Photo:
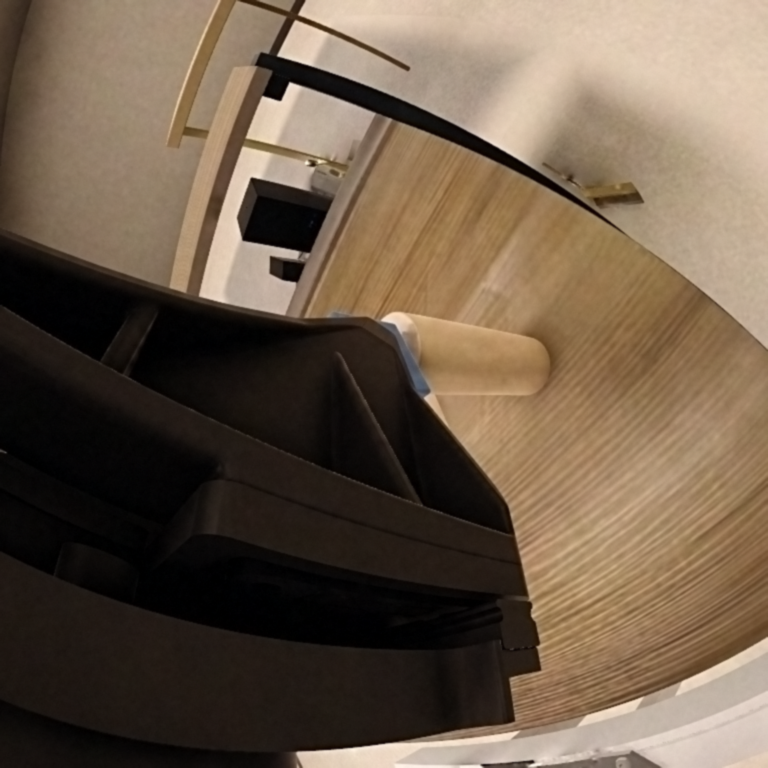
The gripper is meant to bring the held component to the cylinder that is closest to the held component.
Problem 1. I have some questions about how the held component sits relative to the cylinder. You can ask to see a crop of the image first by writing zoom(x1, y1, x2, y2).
zoom(290, 300, 510, 520)
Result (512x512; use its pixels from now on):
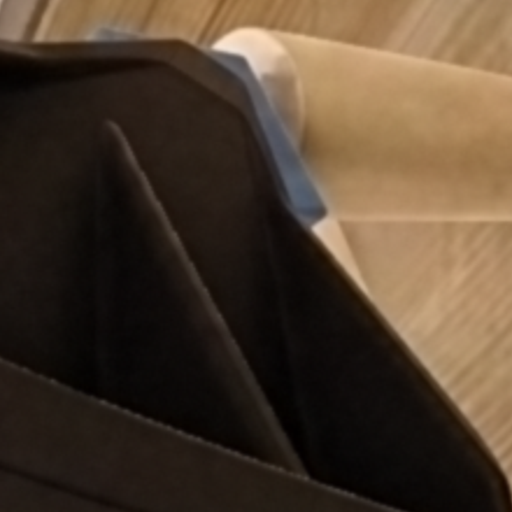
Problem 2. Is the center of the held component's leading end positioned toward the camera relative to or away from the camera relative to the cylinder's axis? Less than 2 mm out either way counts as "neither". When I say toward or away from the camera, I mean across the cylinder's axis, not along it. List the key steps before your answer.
Leading end at [214, 187], cylinder at [236, 122]
Gap along the axis ≈ 7.6 mm
Pushed straight on, it lands at [254, 189]
Its miss has a component of 22.9 px toward the camera
Scale that way ≈ 4.08 px/mm
Offset = 22.9 / 4.08 = 5.6 mm
=> toward
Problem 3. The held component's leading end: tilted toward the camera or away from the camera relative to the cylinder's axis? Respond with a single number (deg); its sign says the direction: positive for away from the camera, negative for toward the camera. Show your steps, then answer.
If it were straight, the held component would be seen about 53° from end-on
It's seen about 38° from end-on
Its tail end leans 53 - 38 = 15° toward the camera, so its leading end points away from the camera
=> +15
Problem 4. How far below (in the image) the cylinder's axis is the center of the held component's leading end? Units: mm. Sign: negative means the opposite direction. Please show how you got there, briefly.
Leading end at [214, 187], cylinder at [236, 122]
Gap along the axis ≈ 7.6 mm
Pushed straight on, it lands at [254, 189]
Its miss has a component of 65.4 px down in the image
Scale that way ≈ 6.56 px/mm
Offset = 65.4 / 6.56 = 10.0 mm
=> +10.0
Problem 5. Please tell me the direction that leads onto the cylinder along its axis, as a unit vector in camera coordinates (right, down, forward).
[0.80, 0.02, 0.60]
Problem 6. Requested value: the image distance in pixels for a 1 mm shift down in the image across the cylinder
6.5
